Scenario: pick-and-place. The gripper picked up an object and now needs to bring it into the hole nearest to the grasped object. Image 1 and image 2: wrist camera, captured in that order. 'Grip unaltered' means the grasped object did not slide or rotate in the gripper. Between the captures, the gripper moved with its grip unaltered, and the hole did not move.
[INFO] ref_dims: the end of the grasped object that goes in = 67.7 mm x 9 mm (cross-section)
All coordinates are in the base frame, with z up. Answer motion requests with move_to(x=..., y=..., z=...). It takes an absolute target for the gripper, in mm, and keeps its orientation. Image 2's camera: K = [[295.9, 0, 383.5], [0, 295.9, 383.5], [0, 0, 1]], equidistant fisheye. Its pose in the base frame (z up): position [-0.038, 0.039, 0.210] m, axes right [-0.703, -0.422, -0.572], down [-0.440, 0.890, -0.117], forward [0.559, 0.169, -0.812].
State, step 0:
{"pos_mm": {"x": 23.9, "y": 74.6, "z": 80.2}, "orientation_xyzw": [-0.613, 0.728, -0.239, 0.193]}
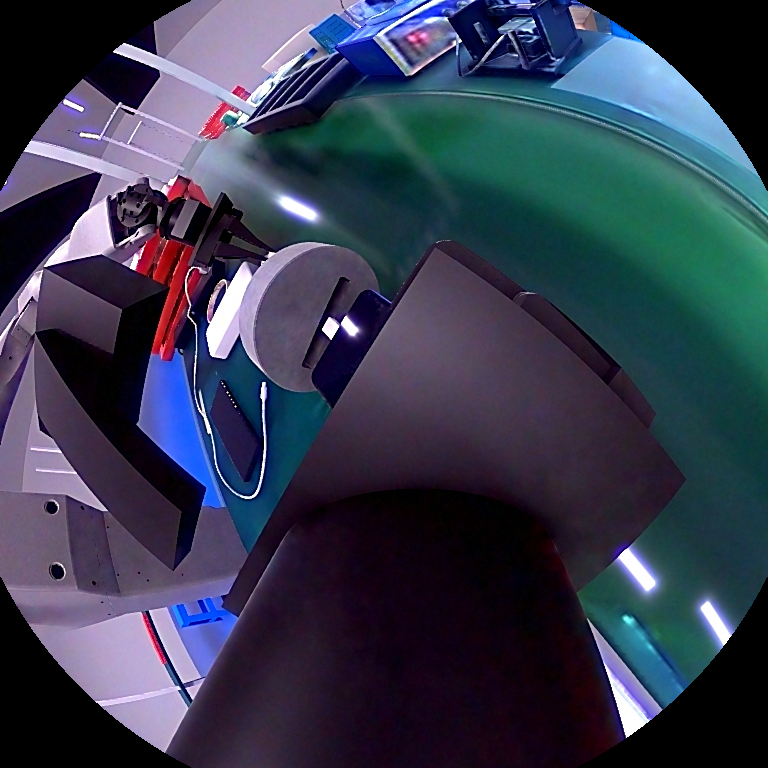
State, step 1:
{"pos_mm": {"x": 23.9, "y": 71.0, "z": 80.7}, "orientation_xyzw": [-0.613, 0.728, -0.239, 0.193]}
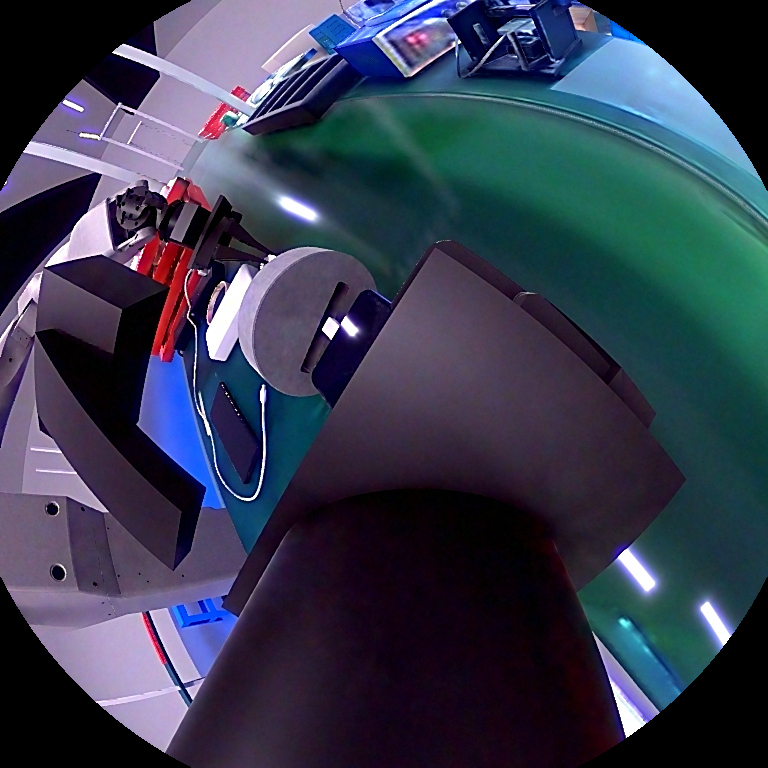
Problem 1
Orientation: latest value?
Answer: [-0.613, 0.728, -0.239, 0.193]
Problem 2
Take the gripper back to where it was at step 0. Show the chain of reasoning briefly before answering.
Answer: Now at {"x": 23.9, "y": 71.0, "z": 80.7}
Move by {"x": 0.0, "y": 3.6, "z": -0.5}
x: 23.9 + 0.0 = 23.9
y: 71.0 + 3.6 = 74.6
z: 80.7 - 0.5 = 80.2
=> move_to(x=23.9, y=74.6, z=80.2)
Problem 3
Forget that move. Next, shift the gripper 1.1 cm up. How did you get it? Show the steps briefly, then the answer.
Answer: Now at {"x": 23.9, "y": 71.0, "z": 80.7}
Move by {"x": 0.0, "y": 0.0, "z": 11.0}
x: 23.9 + 0.0 = 23.9
y: 71.0 + 0.0 = 71.0
z: 80.7 + 11.0 = 91.7
=> move_to(x=23.9, y=71.0, z=91.7)
